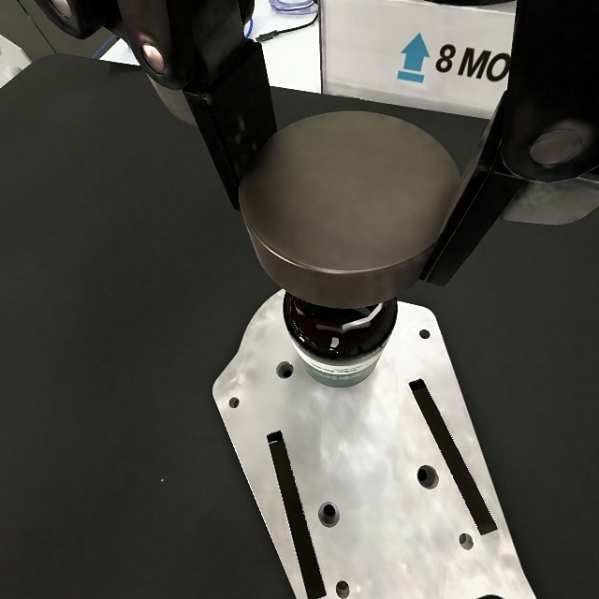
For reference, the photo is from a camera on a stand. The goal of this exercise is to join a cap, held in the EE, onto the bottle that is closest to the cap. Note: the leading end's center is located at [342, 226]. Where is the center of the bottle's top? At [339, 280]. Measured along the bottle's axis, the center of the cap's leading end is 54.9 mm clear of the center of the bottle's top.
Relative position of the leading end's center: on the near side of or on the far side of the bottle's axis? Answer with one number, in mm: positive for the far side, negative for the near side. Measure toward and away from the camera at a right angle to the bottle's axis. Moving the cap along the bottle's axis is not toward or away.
-11.4
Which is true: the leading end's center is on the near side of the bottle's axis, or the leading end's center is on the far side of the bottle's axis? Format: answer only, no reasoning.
Near side
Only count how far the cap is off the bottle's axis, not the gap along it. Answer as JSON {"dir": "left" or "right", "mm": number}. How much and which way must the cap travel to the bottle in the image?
{"dir": "left", "mm": 0.9}
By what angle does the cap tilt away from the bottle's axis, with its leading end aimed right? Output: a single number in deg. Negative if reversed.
-2
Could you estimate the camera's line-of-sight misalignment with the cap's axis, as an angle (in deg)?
39°
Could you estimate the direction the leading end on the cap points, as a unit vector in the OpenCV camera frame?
[0.07, 0.44, 0.90]
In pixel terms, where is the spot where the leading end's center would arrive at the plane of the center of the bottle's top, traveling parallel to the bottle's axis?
[340, 302]
